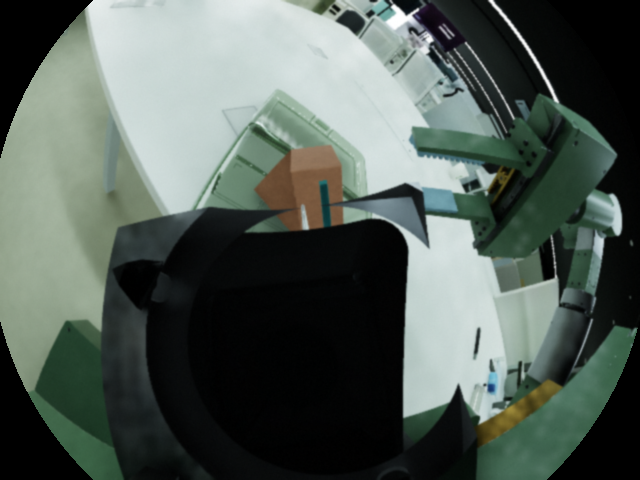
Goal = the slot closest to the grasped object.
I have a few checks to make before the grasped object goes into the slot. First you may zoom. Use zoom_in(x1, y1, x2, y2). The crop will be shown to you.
zoom_in(200, 110, 370, 280)
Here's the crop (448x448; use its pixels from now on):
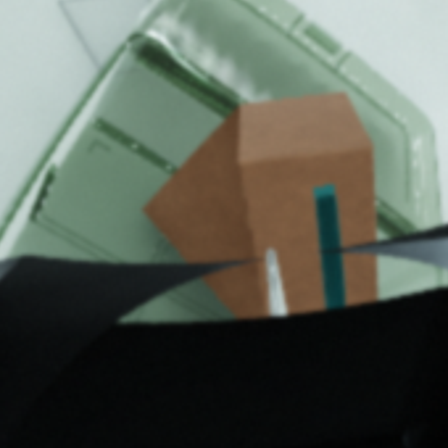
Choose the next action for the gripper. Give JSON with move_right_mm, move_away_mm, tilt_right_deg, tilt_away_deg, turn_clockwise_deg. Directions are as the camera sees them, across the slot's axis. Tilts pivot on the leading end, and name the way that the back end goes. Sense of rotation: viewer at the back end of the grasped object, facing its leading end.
{"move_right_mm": 14.0, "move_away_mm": 6.8, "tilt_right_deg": 1, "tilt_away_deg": -24, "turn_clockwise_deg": 0}
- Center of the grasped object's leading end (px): (281, 306)
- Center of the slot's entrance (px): (334, 285)
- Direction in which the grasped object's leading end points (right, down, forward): [-0.13, -0.90, 0.41]
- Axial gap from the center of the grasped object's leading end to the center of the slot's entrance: 14.3 mm
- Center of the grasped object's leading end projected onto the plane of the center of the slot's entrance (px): (278, 272)
